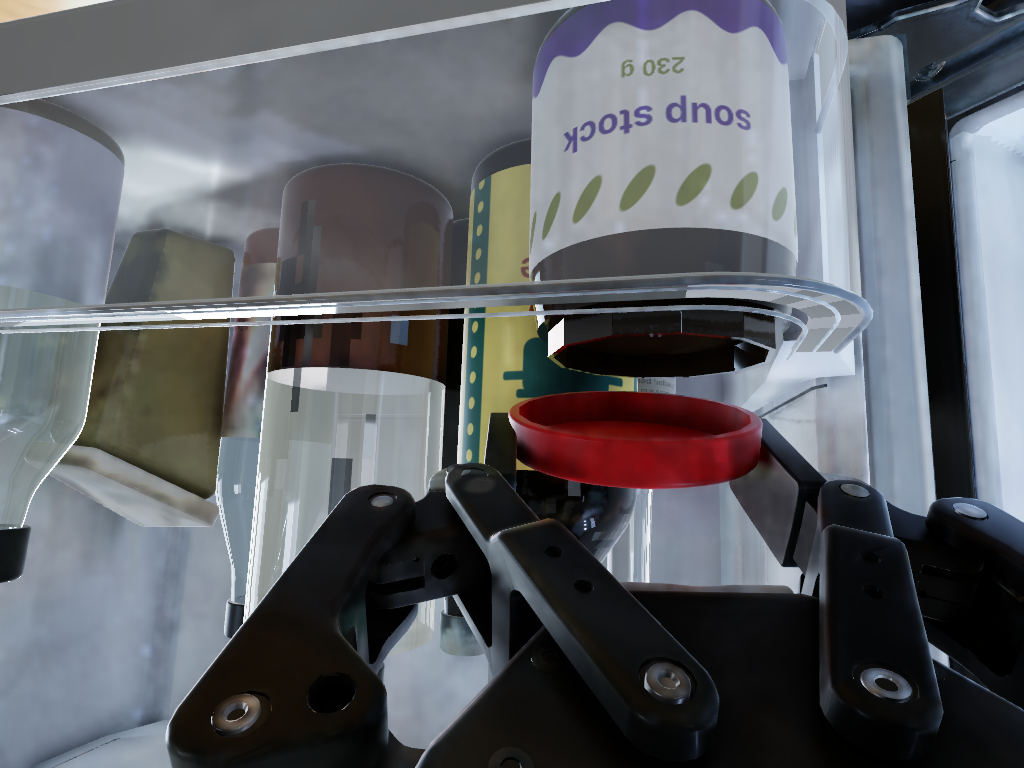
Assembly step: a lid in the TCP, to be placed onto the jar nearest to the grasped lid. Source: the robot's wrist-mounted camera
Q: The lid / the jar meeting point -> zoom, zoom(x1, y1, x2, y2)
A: zoom(370, 120, 860, 610)
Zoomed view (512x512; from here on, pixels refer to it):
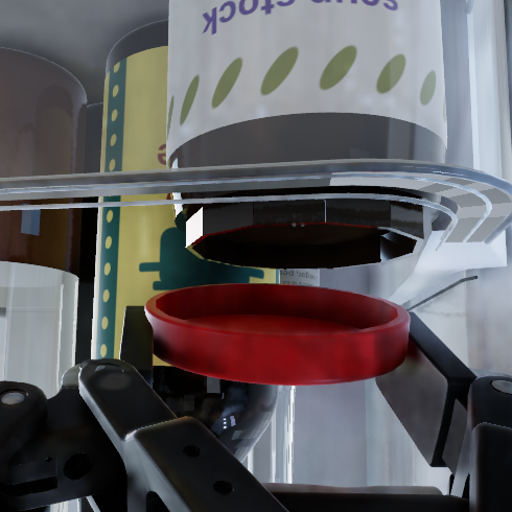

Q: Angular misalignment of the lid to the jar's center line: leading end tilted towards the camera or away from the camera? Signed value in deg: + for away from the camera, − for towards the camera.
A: -18

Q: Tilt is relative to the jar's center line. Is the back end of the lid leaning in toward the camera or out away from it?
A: away

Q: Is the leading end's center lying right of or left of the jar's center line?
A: left

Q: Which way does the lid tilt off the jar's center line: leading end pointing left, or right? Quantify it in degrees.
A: right, 1°
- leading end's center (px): (272, 304)
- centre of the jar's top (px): (301, 251)
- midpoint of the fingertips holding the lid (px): (262, 334)
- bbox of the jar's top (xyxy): [187, 223, 422, 270]
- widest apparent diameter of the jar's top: 235 px
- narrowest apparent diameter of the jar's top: 47 px
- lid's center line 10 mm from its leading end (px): (271, 342)
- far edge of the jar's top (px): (298, 271)
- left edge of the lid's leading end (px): (147, 298)
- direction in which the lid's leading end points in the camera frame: [0.00, -0.99, -0.16]
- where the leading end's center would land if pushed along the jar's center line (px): (273, 251)
